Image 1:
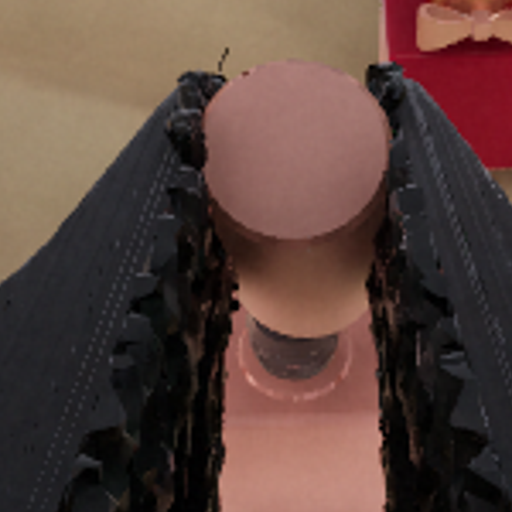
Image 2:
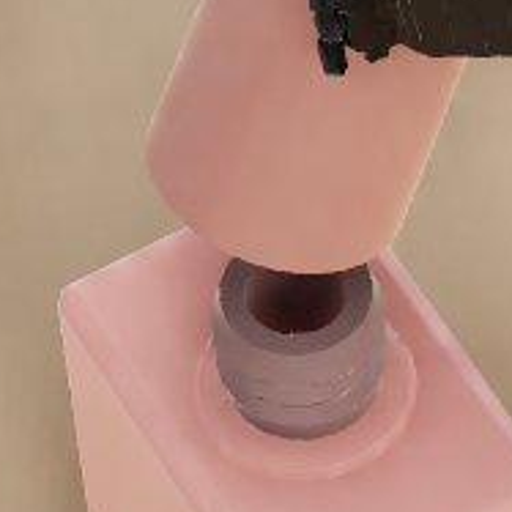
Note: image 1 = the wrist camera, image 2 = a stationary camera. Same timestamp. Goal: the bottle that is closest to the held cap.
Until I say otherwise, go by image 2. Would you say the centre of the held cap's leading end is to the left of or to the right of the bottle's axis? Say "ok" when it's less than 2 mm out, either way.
ok

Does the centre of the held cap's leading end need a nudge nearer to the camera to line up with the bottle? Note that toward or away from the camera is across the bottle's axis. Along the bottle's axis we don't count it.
yes

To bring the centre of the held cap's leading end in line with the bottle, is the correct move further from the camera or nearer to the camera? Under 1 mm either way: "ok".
nearer

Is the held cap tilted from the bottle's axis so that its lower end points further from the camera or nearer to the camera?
nearer

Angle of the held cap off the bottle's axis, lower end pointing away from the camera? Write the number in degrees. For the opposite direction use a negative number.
-9

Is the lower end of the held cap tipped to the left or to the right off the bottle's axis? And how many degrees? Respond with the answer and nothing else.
20° left

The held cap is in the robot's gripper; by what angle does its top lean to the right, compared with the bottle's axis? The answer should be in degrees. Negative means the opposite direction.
20
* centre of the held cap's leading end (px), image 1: (306, 264)
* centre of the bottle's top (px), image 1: (292, 308)
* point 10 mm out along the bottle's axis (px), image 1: (288, 264)
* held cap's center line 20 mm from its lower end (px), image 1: (301, 223)
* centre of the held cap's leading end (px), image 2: (275, 173)
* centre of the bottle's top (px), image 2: (296, 291)
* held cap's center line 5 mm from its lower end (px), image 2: (297, 119)
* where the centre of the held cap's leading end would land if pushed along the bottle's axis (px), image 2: (284, 267)
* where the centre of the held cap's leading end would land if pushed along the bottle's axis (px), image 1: (308, 310)
